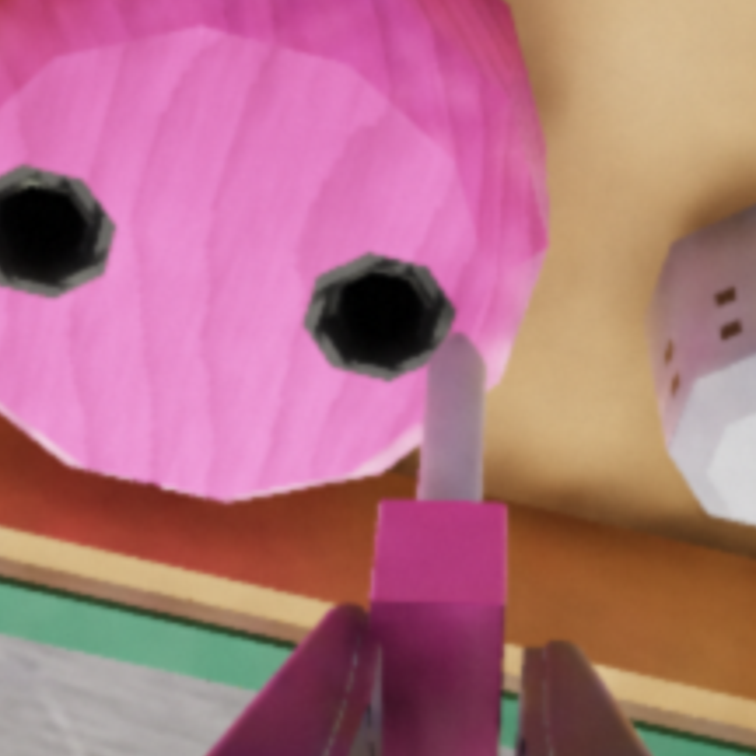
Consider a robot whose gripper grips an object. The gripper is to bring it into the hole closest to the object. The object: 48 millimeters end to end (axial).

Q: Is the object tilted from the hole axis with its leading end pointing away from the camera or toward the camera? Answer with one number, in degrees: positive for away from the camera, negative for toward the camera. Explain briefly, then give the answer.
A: If it were straight, the object would be seen about 34° from end-on
It's seen about 29° from end-on
Its back end leans 34 - 29 = 5° toward the camera, so its leading end points away from the camera
Answer: 5

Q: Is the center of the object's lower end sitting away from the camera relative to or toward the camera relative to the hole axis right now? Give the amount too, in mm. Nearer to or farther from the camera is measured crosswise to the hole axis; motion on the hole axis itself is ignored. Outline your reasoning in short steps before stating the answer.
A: Leading end at [458, 341], hole at [379, 317]
Gap along the axis ≈ 1.9 mm
Pushed straight in, it lands at [458, 325]
Its miss has a component of 3.8 px away from the camera
Scale that way ≈ 12.03 px/mm
Offset = 3.8 / 12.03 = 0.3 mm
Answer: 0.3 mm away

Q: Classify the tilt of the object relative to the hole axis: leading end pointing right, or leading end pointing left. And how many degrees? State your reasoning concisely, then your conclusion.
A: Leading end at [458, 341]
30 mm back along its center line: [444, 584]
If it were straight, that would be at [450, 621]
The difference has a component of 8.0 px left
At about 16.85 px/mm, that's 8.0 / 16.85 = 0.5 mm
Its back end leans asin(0.5 / 30) = 1° that way, so its leading end points right
Answer: 1° right

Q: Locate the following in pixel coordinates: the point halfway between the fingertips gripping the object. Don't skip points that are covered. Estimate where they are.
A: [440, 606]
